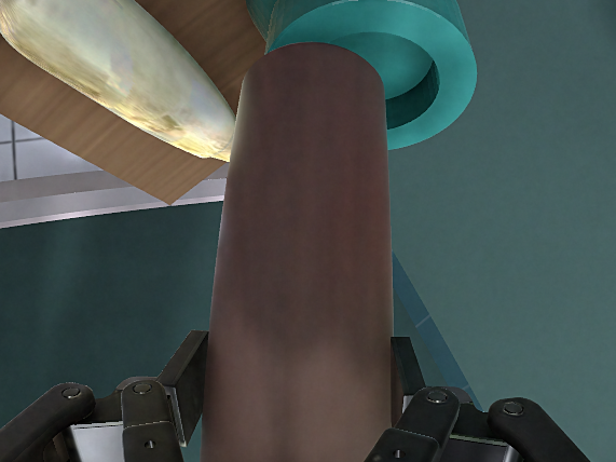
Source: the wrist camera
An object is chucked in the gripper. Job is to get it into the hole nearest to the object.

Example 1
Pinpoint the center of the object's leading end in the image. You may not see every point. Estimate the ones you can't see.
[313, 90]
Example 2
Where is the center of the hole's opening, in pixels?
[370, 86]
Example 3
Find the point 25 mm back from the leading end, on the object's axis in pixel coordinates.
[310, 133]
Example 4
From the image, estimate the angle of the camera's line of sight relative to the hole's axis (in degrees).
44 degrees
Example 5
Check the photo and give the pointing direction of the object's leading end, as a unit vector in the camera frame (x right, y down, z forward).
[0.02, -0.93, 0.36]
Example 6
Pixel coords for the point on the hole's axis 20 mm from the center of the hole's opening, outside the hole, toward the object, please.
[372, 118]
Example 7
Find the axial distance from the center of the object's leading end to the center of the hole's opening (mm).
4.9 mm
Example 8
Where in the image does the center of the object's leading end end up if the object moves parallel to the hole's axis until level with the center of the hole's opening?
[313, 83]
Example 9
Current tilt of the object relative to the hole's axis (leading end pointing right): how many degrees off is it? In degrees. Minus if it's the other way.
+1
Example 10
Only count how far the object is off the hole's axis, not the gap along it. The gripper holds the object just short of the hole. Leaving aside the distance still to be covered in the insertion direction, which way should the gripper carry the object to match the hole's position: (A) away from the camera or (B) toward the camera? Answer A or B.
A
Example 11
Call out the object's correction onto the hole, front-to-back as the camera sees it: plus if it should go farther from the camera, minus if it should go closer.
+2.6 mm
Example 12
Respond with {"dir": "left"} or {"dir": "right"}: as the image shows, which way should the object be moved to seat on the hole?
{"dir": "right"}
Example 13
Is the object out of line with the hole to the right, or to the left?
left
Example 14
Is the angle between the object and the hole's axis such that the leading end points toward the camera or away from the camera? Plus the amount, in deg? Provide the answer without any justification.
Toward, 3 degrees
